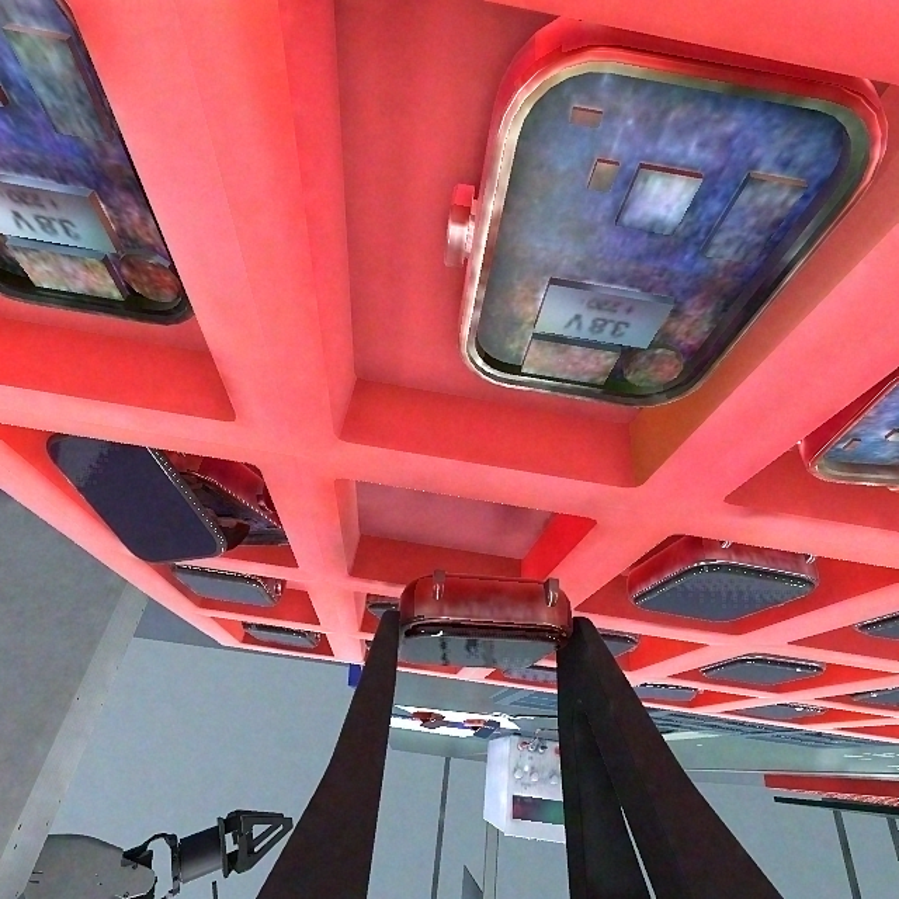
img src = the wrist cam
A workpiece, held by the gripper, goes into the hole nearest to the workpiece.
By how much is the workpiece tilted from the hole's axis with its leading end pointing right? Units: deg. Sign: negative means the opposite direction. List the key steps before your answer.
Leading end at (474, 596)
10 mm back along its center line: (474, 640)
If it were straight, that would be at (470, 640)
The difference has a component of 3.8 px right
At about 4.44 px/mm, that's 3.8 / 4.44 = 0.9 mm
Its tail end leans asin(0.9 / 10) = 5° that way, so its leading end points left
Answer: -5
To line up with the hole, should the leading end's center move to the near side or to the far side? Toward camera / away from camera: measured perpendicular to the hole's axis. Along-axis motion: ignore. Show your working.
Leading end at (474, 596), hole at (448, 555)
Gap along the axis ≈ 11.4 mm
Pushed straight in, it lands at (478, 550)
Its miss has a component of 7.8 px to the near side
Scale that way ≈ 1.42 px/mm
Offset = 7.8 / 1.42 = 5.5 mm
Answer: far side
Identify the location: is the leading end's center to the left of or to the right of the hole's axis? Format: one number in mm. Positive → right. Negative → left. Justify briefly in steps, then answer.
Leading end at (474, 596), hole at (448, 555)
Gap along the axis ≈ 11.4 mm
Pushed straight in, it lands at (478, 550)
Its miss has a component of 29.6 px right
Scale that way ≈ 3.96 px/mm
Offset = 29.6 / 3.96 = 7.5 mm
Answer: 7.5
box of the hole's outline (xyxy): [331, 477, 602, 604]
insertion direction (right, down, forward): [0.12, -0.84, 0.53]
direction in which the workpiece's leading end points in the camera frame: [0.03, -0.84, 0.54]
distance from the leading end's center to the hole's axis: 9.3 mm
